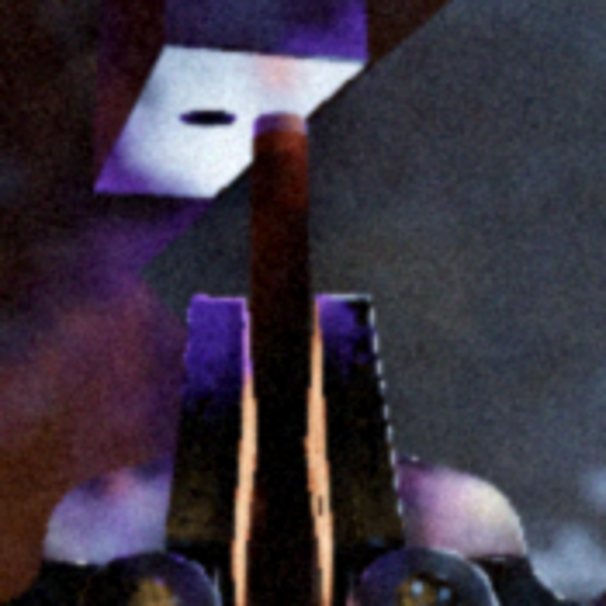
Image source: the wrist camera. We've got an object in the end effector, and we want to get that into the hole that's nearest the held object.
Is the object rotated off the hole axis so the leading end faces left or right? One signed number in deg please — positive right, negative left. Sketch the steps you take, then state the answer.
Leading end at [279, 120]
50 mm back along its center line: [281, 480]
If it were straight, that would be at [287, 477]
The difference has a component of 7.1 px left
At about 7.54 px/mm, that's 7.1 / 7.54 = 0.9 mm
Its tail end leans asin(0.9 / 50) = 1° that way, so its leading end points right
So: +1
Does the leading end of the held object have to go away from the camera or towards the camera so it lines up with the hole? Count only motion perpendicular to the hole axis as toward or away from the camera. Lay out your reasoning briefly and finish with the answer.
Leading end at [279, 120], hole at [208, 118]
Gap along the axis ≈ 2.2 mm
Pushed straight in, it lands at [278, 106]
Its miss has a component of 11.7 px towards the camera
Scale that way ≈ 2.04 px/mm
Offset = 11.7 / 2.04 = 5.7 mm
So: away
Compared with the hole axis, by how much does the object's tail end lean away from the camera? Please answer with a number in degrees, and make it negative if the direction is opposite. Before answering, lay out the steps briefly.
If it were straight, the object would be seen about 73° from end-on
It's seen about 68° from end-on
Its tail end leans 73 - 68 = 5° towards the camera, so its leading end points away from the camera
So: -5
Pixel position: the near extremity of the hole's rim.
[207, 109]
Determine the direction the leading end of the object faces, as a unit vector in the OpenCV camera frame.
[-0.01, -0.95, 0.32]
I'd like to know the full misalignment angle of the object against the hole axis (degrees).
5 degrees
